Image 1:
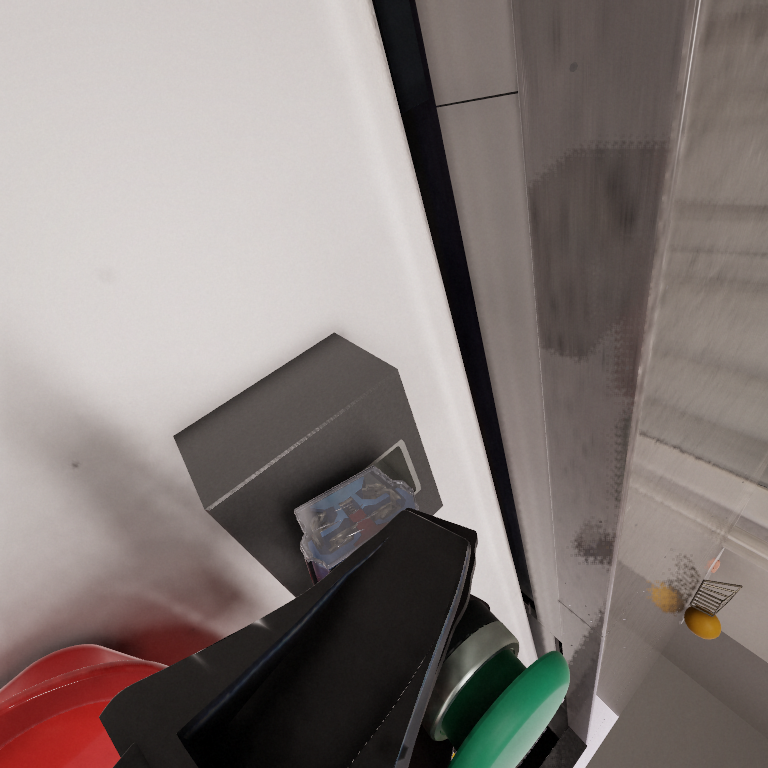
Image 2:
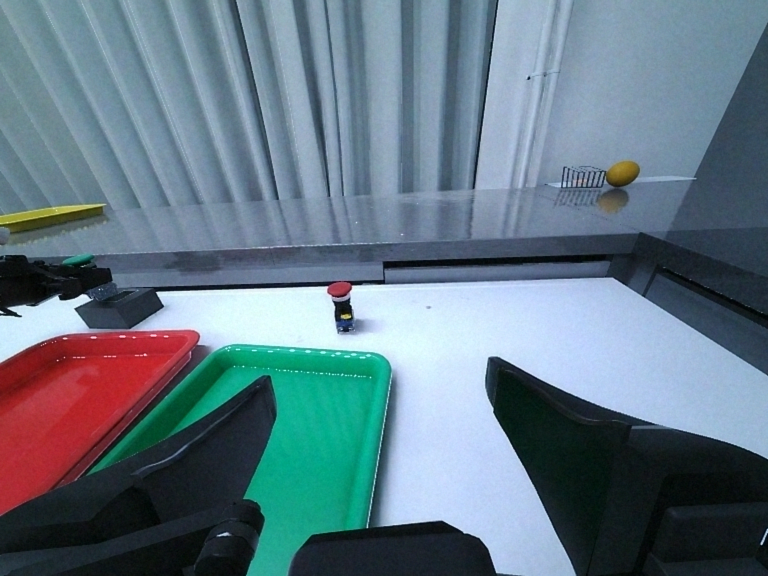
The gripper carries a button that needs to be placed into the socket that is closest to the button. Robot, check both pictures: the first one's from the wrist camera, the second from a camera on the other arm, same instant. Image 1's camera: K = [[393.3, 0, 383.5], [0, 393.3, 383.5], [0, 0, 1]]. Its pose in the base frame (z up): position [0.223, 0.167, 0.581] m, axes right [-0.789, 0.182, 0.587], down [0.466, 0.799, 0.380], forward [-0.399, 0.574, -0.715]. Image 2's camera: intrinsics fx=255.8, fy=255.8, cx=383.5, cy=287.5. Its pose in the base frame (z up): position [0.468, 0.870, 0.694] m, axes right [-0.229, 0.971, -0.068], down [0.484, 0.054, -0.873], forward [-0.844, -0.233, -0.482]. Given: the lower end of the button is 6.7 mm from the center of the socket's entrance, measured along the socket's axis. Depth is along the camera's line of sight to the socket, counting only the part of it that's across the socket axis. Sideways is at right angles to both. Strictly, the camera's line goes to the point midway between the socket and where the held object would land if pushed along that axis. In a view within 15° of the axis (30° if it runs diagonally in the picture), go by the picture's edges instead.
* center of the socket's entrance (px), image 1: (370, 500)
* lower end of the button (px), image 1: (341, 514)
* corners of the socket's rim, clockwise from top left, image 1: (313, 514), (399, 444), (417, 489), (343, 555)
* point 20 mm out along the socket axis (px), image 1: (403, 534)
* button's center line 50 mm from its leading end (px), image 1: (441, 641)
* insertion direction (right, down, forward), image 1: [-0.59, -0.38, 0.72]
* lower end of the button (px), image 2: (105, 296)
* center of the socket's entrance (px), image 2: (120, 295)
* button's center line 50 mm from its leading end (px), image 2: (87, 271)
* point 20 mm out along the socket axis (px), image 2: (114, 286)
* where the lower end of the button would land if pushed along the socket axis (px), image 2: (107, 299)
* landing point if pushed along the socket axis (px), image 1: (332, 502)
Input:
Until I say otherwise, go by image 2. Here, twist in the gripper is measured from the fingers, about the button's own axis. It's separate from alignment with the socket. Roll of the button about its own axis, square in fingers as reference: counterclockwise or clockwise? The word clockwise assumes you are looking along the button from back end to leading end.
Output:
clockwise
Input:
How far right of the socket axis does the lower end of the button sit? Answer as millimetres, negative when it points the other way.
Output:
-17.7
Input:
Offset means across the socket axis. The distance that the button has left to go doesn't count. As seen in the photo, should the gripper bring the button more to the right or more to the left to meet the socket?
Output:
It should bring it more to the right.
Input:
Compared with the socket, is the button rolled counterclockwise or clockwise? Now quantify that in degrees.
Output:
clockwise, 13°
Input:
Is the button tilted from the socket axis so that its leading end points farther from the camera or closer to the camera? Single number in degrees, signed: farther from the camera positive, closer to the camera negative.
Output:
1
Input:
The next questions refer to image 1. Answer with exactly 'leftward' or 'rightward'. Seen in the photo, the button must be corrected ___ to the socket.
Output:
rightward
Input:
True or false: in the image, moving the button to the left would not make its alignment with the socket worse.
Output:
False
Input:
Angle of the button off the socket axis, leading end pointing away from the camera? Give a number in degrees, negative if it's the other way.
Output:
0
